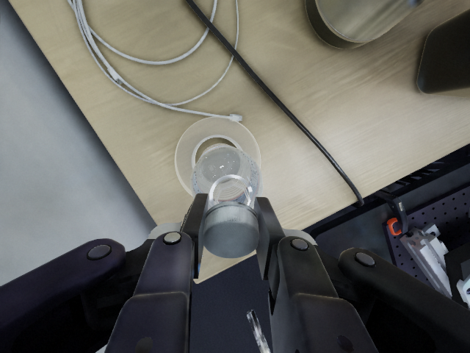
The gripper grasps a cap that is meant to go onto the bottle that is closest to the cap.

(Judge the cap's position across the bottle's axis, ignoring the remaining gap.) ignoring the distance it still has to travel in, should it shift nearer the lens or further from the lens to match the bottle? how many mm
nearer the lens, 2.1 mm

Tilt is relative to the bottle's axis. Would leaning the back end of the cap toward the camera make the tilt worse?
No

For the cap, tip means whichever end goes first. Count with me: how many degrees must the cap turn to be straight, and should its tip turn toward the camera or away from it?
19 degrees, away from the camera.

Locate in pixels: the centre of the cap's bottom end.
(231, 222)

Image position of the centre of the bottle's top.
(232, 201)

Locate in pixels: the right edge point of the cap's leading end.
(258, 218)

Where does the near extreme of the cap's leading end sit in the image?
(223, 201)

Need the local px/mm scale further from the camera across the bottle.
1.5

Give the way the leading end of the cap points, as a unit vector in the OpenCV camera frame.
[-0.02, -0.53, 0.85]

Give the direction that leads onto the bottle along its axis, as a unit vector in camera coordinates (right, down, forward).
[-0.12, -0.20, 0.97]

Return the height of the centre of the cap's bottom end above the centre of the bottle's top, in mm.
23.9 mm

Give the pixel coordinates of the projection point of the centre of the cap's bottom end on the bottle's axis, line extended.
(238, 216)

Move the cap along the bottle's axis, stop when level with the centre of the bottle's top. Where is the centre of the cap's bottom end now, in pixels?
(227, 206)
